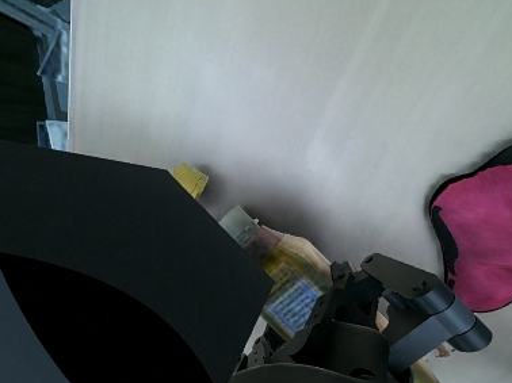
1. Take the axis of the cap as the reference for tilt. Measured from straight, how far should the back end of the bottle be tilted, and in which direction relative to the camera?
16°, away from the camera
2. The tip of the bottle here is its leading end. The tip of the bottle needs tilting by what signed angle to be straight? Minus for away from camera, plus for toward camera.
+16°
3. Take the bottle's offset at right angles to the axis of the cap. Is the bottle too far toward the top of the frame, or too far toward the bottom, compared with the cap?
Too far toward the bottom
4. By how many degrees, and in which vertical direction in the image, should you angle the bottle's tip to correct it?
14° down
